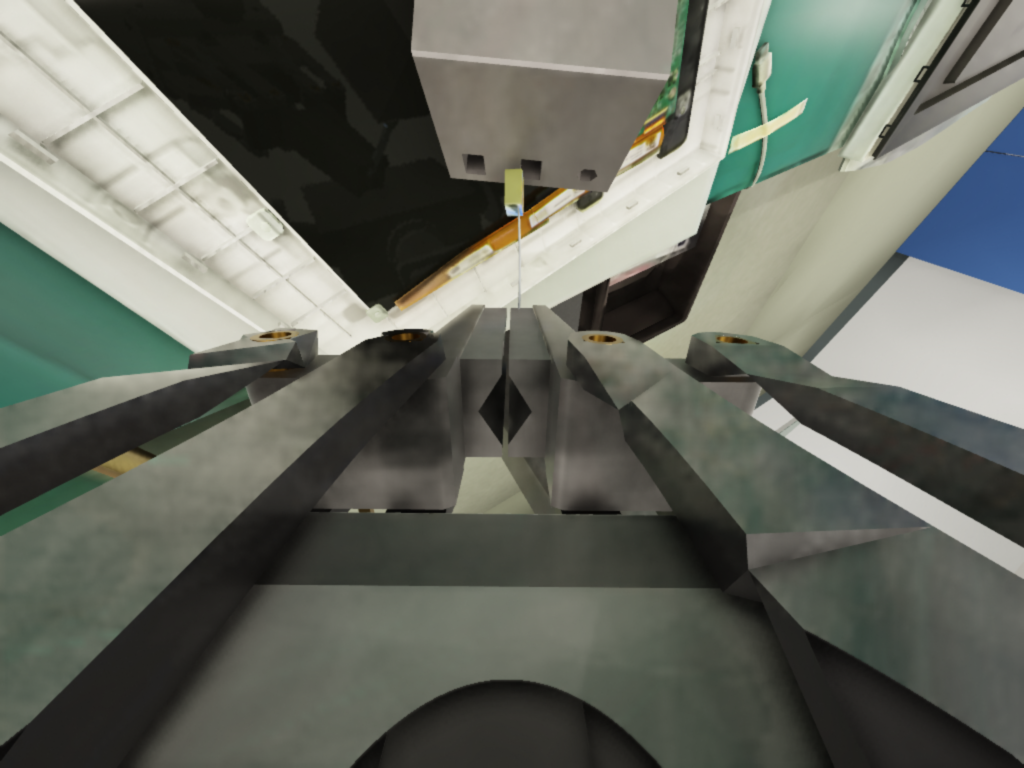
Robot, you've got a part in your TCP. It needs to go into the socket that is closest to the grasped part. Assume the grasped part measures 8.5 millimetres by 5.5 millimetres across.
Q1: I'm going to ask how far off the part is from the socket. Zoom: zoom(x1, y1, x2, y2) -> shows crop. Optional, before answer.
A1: zoom(450, 110, 620, 280)
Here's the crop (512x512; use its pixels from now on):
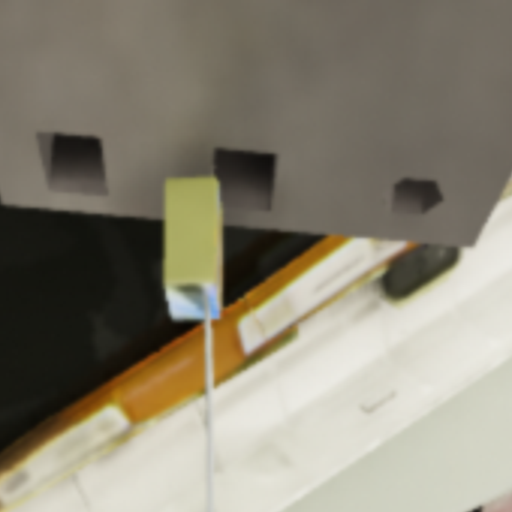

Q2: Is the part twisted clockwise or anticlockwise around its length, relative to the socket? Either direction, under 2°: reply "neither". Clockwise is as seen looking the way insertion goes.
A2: anticlockwise

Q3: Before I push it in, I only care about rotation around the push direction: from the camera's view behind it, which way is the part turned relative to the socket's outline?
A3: Counterclockwise

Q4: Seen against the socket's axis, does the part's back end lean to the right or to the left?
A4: right

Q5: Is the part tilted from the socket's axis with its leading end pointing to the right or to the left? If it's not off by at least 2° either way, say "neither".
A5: left

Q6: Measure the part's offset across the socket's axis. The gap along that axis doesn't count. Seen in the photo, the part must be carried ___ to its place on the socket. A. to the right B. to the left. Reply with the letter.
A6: A

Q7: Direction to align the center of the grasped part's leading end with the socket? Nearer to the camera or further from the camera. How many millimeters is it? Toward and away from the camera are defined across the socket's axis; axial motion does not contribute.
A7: 0.0 mm

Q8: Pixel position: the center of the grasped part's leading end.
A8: (195, 197)

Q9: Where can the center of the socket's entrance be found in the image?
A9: (243, 181)

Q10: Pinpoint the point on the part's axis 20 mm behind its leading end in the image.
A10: (192, 383)

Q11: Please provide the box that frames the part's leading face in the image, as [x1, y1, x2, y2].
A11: [165, 171, 222, 221]

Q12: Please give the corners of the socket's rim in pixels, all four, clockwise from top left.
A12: (213, 148), (279, 154), (270, 211), (211, 206)

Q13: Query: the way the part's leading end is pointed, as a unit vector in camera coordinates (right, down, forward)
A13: [0.01, -1.00, -0.05]

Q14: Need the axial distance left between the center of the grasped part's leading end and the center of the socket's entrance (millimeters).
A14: 2.3
